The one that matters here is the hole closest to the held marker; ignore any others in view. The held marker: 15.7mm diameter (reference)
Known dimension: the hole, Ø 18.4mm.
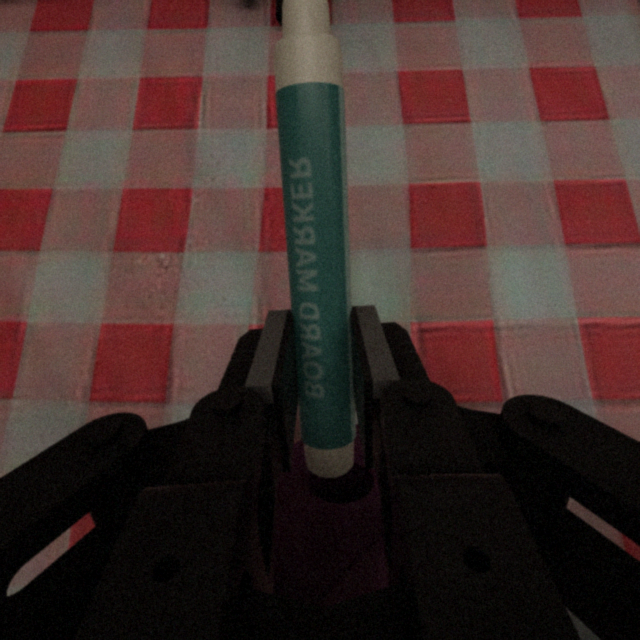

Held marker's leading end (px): (330, 464)
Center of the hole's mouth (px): (341, 480)
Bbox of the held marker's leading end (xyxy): [306, 450, 354, 480]
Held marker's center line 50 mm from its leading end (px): (320, 294)
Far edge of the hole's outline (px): (339, 461)
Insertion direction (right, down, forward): [0.05, 0.97, 0.23]
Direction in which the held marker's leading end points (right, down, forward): [0.05, 0.97, 0.25]
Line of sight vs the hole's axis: 55°
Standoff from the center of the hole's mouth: 2.0 mm
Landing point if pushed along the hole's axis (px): (330, 470)
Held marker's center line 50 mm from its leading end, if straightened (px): (321, 293)
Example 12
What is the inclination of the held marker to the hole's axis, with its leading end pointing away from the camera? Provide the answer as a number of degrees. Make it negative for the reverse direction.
+1
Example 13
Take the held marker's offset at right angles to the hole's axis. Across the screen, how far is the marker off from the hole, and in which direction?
2.9 mm to the left
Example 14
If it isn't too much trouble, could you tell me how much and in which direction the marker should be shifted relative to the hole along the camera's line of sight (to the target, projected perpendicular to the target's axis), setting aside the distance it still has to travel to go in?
4.8 mm toward the camera
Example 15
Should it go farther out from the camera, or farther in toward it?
Farther in toward the camera, 4.8 mm.
